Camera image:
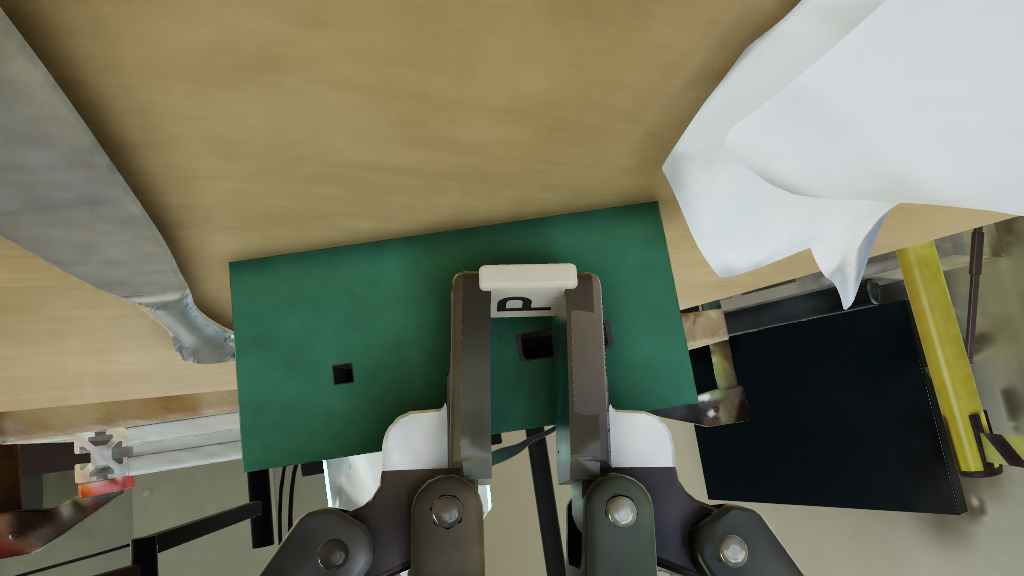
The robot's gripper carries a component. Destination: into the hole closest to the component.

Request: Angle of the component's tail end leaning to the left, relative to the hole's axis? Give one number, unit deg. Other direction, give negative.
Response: -3

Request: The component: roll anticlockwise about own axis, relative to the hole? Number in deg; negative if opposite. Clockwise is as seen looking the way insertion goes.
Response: -6

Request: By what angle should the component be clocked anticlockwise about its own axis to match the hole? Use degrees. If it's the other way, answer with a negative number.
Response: 6

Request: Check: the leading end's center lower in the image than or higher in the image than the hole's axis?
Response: higher

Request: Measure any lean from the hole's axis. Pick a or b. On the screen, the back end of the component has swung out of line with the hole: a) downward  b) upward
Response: b

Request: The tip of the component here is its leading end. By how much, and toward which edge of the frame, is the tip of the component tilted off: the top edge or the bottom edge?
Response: 10° toward the bottom edge

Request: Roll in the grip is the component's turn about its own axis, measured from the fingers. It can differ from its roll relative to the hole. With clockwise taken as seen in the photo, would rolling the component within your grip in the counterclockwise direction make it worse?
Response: Yes

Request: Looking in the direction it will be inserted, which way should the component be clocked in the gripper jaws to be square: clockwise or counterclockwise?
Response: Clockwise

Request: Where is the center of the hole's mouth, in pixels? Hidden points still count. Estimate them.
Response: (564, 340)

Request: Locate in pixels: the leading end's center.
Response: (521, 307)

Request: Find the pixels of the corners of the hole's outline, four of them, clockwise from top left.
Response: (520, 334), (604, 321), (609, 347), (524, 359)

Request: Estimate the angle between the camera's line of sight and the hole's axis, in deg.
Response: 8°

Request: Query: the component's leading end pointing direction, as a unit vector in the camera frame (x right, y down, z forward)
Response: [-0.06, 0.36, 0.93]

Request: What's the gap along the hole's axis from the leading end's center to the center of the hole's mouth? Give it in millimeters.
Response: Hard to tell from nearly end-on: probably 9 to 25 mm. A side view would settle it.

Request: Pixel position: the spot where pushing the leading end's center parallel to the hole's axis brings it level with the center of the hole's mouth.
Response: (520, 316)

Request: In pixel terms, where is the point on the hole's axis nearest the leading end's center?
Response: (569, 333)

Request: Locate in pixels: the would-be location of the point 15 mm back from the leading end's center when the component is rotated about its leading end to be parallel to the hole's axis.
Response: (523, 295)
